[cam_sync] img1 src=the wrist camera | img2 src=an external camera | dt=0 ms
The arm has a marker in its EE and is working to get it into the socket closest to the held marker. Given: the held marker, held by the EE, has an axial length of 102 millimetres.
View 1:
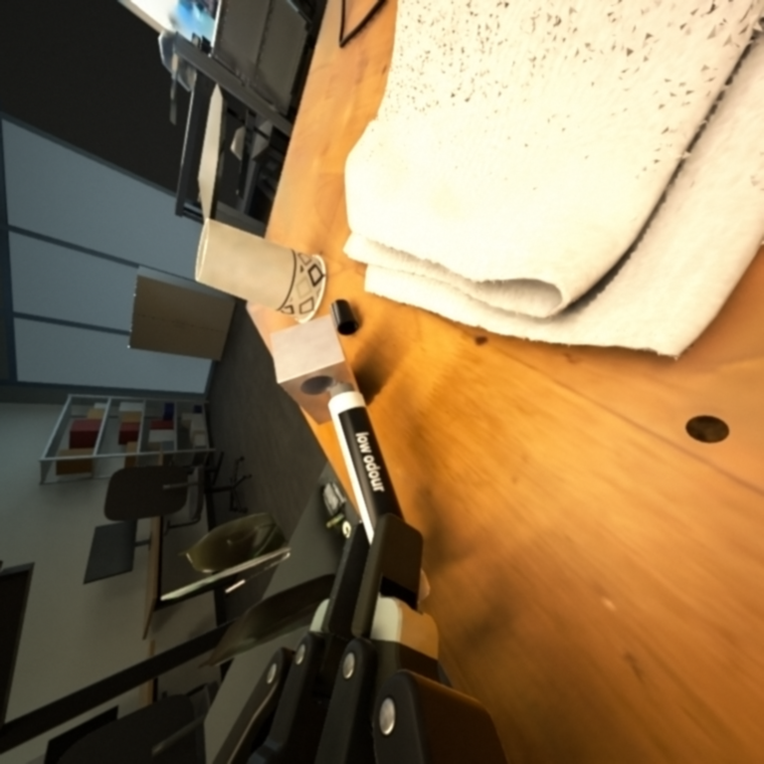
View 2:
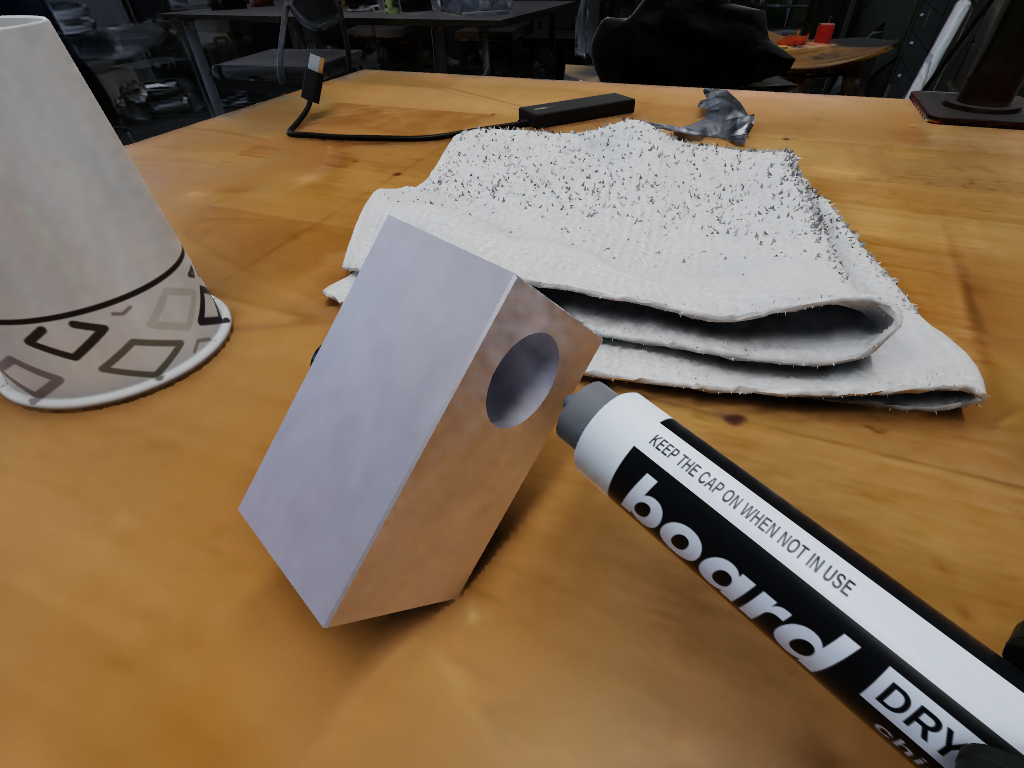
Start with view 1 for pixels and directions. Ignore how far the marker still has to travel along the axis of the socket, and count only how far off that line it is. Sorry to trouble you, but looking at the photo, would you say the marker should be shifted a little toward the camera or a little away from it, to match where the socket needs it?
away

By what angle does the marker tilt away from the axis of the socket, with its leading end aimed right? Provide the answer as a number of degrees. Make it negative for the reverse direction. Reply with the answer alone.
-1

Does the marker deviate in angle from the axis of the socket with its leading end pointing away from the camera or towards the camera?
Towards

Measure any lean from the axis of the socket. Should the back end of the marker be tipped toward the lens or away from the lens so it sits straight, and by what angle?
Toward the lens, 7°
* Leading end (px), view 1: [339, 381]
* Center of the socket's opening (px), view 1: [318, 385]
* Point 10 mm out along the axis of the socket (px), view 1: [322, 400]
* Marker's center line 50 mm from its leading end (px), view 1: [368, 471]
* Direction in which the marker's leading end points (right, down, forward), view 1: [-0.34, -0.86, 0.37]
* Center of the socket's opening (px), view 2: [524, 381]
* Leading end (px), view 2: [565, 397]
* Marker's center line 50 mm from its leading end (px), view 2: [805, 590]
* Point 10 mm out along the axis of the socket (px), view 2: [566, 408]
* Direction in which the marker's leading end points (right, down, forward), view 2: [-0.65, -0.55, 0.53]
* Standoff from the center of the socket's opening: 2.6 mm
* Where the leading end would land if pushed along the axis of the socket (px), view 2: [555, 391]
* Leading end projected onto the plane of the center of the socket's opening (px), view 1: [338, 378]
